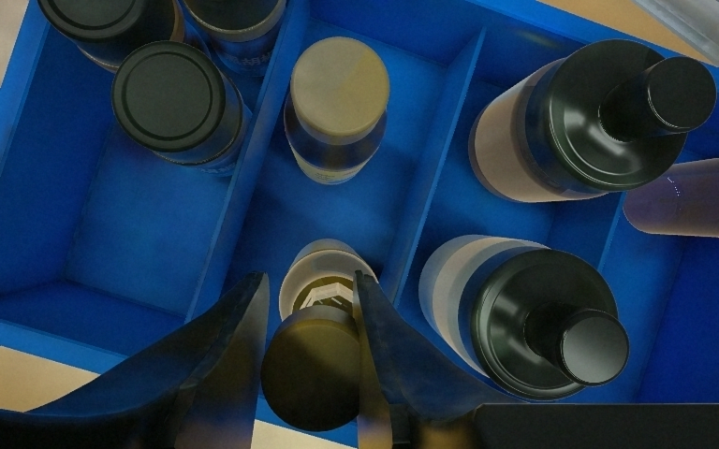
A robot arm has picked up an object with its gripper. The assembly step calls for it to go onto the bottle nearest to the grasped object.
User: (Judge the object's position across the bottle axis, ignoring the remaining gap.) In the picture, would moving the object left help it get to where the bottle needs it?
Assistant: No
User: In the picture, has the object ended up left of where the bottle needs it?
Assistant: Yes
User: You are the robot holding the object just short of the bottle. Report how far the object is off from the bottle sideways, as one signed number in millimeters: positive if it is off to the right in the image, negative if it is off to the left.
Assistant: -3.9 mm
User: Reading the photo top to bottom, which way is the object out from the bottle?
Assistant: Toward the bottom
